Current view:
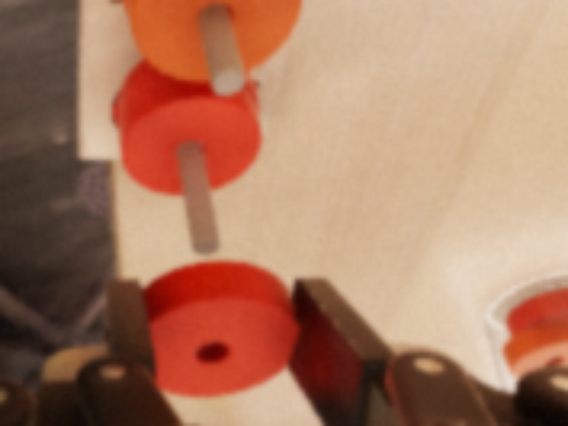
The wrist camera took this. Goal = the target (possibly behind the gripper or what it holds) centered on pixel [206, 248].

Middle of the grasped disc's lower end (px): (208, 314)
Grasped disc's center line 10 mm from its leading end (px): (215, 351)
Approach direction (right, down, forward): [-0.06, -0.79, 0.61]
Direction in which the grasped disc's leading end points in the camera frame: [-0.05, -0.72, 0.70]
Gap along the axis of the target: 16 mm
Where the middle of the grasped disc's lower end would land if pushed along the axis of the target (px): (198, 255)
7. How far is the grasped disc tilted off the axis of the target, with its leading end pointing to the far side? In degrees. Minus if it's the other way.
7
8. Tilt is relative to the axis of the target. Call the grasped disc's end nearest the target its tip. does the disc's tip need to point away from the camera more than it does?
no
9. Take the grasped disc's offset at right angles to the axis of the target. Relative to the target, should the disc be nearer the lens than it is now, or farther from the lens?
Nearer
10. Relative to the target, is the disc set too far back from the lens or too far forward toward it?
Too far back from the lens, 2 mm.
